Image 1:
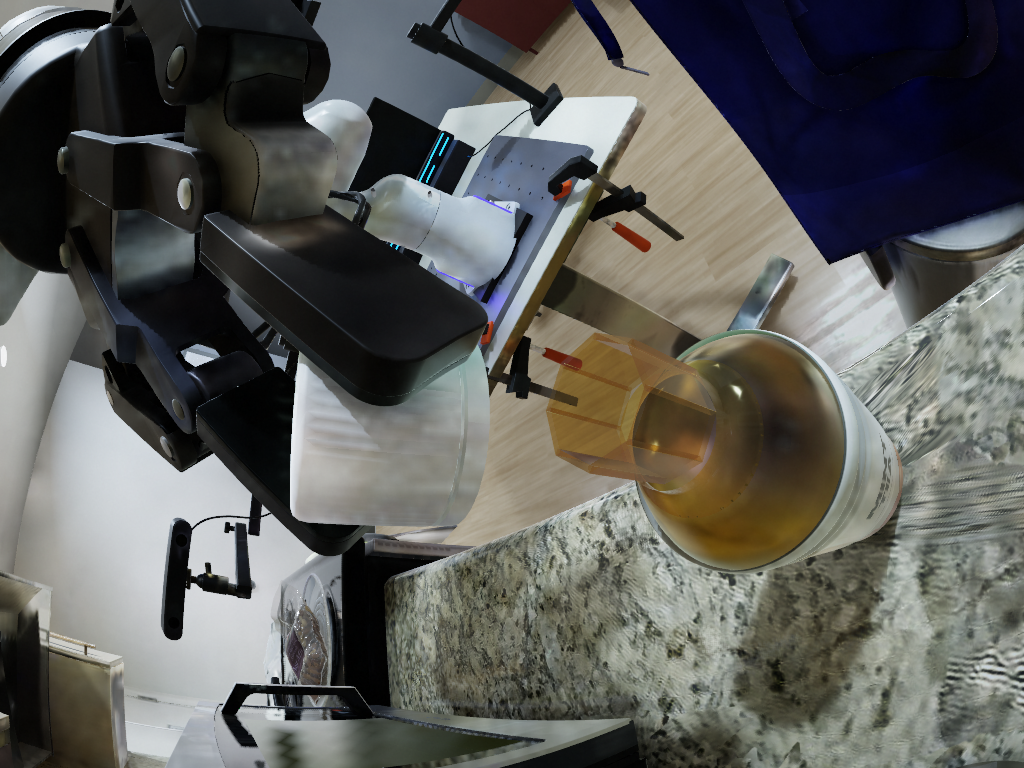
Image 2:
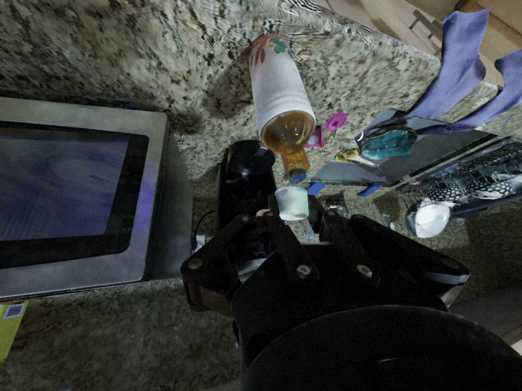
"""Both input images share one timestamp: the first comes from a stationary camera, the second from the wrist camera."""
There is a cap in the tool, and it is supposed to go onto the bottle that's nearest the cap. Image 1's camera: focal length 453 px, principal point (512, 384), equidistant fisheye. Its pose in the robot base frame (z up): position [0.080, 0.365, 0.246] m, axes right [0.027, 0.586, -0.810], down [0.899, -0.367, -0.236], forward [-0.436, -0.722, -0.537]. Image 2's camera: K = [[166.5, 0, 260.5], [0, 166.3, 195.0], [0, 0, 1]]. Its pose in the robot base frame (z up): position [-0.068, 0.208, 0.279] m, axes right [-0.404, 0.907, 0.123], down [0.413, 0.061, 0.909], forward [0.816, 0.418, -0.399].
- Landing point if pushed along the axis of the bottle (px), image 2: (286, 172)
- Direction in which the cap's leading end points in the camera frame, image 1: [0.88, 0.10, 0.46]
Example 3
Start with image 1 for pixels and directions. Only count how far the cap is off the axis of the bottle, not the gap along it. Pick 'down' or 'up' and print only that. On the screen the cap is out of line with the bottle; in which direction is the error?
down
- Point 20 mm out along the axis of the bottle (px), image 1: (502, 372)
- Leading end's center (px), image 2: (290, 192)
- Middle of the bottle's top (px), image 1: (592, 400)
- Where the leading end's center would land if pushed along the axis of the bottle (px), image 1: (561, 451)
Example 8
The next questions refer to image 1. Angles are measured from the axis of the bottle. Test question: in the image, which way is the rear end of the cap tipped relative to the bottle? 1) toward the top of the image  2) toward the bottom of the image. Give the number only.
2
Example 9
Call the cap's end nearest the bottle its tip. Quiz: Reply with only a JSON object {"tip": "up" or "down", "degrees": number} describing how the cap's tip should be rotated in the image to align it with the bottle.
{"tip": "down", "degrees": 9}
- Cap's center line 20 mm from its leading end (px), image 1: (324, 419)
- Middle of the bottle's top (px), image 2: (297, 169)
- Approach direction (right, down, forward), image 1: [0.81, 0.24, 0.54]
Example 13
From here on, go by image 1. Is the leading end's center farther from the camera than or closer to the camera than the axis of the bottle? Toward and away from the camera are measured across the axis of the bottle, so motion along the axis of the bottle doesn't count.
Farther
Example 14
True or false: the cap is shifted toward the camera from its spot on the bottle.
False
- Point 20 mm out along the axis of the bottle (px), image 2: (301, 186)
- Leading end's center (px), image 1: (449, 428)
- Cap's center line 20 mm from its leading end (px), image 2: (291, 212)
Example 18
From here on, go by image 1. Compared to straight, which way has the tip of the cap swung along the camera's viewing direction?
Toward the camera
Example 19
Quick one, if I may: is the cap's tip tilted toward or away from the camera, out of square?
Toward
